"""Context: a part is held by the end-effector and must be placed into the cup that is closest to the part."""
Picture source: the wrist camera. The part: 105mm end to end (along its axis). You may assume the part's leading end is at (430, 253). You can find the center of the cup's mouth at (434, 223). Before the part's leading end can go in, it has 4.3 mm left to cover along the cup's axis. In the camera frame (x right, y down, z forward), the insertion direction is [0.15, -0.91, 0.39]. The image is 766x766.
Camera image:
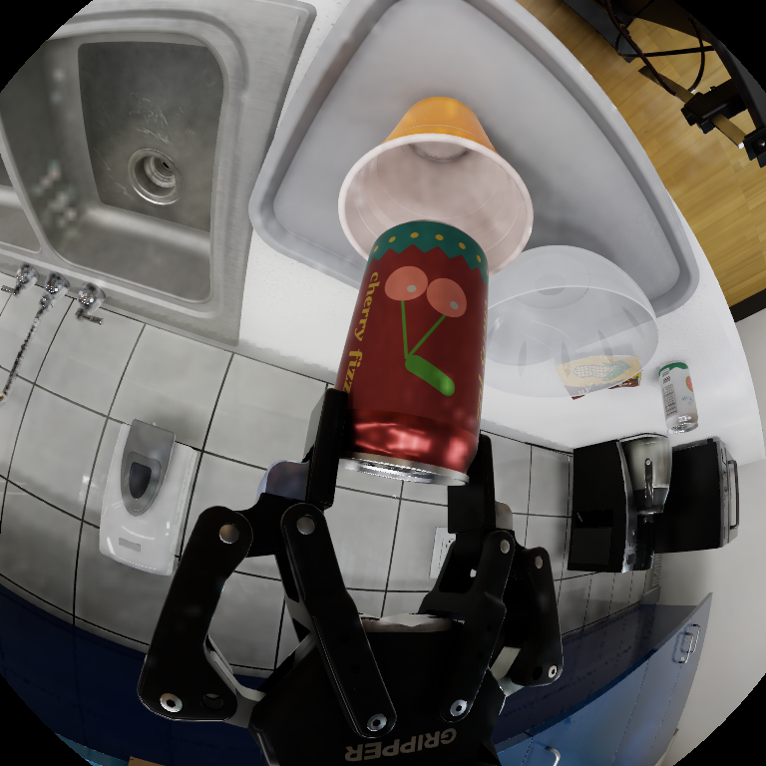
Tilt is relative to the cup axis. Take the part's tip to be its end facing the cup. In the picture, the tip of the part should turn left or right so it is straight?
left
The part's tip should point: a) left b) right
a
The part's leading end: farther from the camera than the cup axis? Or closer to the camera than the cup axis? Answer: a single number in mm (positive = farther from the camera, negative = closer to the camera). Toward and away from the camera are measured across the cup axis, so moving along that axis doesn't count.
16.1
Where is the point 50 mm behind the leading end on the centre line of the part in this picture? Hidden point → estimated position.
(417, 341)
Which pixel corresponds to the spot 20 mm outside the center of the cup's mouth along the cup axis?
(432, 251)
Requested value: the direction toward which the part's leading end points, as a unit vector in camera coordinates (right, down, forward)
[0.18, -0.92, 0.34]
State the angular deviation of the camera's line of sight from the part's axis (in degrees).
47 degrees
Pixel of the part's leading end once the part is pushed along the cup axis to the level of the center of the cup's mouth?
(431, 247)
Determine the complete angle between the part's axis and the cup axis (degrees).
4 degrees
